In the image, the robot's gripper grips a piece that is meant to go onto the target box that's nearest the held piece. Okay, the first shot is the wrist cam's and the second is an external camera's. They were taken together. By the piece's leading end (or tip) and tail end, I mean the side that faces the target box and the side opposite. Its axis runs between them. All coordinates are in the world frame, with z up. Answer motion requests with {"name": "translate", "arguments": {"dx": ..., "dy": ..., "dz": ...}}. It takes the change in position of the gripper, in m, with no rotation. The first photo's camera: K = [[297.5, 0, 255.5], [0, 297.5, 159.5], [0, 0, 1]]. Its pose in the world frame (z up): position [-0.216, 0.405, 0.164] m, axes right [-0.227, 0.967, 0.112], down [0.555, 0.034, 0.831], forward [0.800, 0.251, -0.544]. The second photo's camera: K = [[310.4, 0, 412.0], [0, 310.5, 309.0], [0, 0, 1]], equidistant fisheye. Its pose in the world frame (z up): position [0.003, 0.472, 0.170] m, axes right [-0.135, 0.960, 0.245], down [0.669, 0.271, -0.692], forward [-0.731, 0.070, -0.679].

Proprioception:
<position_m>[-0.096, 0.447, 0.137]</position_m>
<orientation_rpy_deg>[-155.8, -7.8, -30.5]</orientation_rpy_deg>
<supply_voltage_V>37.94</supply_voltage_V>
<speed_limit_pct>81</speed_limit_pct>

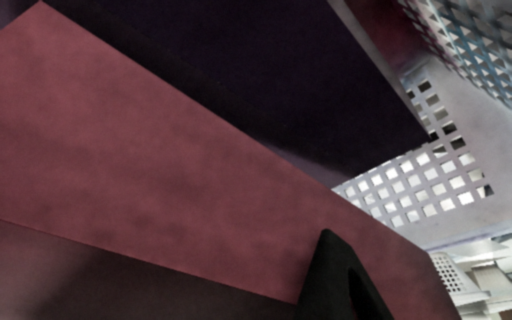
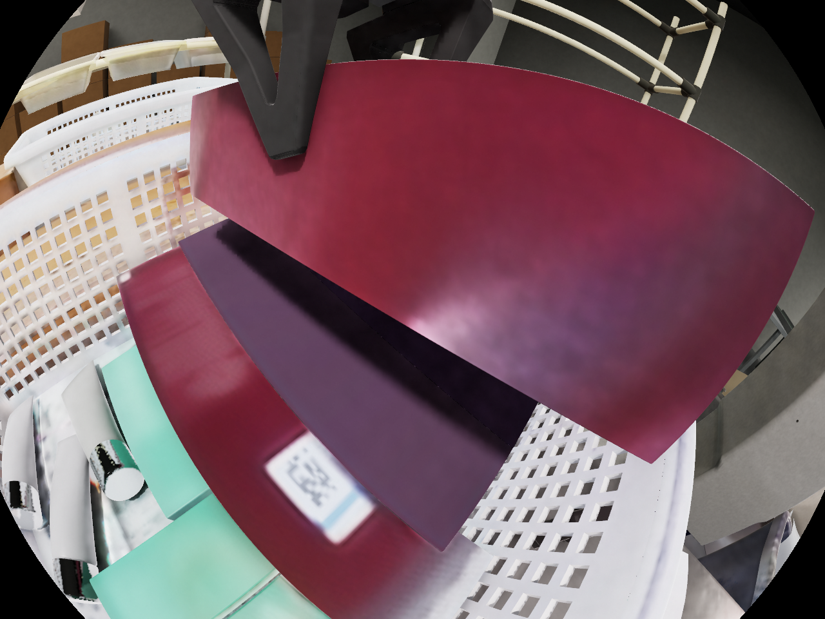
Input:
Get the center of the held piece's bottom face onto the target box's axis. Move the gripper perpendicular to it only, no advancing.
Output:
{"name": "translate", "arguments": {"dx": 0.006, "dy": -0.018, "dz": 0.000}}

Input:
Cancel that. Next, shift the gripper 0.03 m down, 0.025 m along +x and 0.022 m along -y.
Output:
{"name": "translate", "arguments": {"dx": 0.025, "dy": -0.022, "dz": -0.030}}

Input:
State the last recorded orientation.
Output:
[-155.8, -7.8, -30.5]
